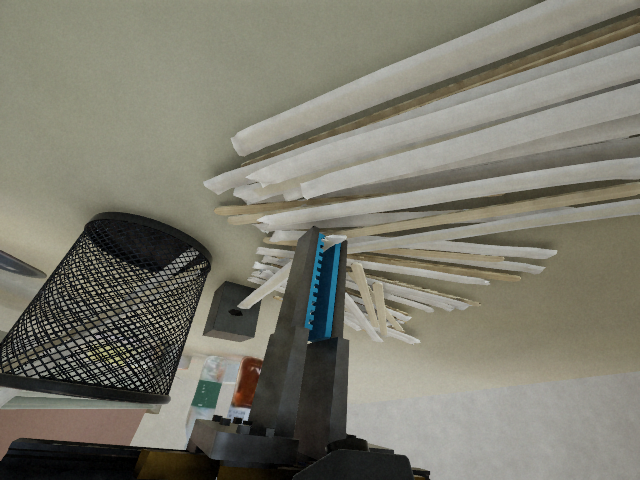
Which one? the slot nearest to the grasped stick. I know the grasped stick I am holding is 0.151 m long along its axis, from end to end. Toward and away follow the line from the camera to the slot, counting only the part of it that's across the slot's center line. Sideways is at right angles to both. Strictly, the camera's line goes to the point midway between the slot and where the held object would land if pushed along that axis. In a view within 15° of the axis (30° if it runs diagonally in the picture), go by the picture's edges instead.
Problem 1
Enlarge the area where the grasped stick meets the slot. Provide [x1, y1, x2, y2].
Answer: [200, 270, 300, 370]
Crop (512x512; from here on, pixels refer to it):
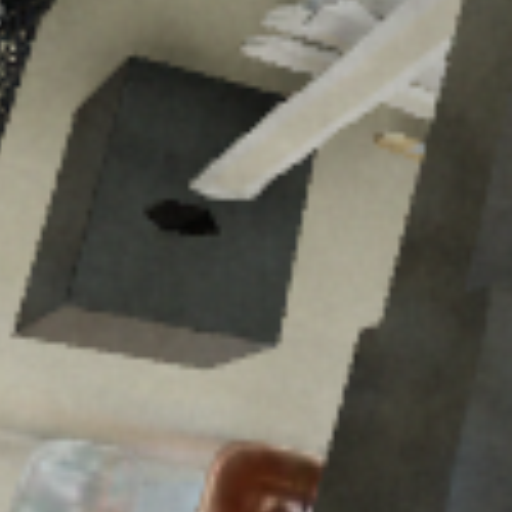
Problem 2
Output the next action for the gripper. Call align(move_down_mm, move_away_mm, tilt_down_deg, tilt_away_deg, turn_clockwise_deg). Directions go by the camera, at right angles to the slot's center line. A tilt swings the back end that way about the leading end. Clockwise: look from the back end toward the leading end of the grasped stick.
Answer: align(0.9, -7.0, 2, 0, 0)
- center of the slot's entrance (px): (183, 219)
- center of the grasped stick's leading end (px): (218, 191)
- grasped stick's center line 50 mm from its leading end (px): (323, 111)
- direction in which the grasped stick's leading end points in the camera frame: [-0.51, 0.41, 0.75]
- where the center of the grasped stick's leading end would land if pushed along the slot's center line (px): (215, 192)
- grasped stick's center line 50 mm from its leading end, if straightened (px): (329, 122)
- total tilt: 2°
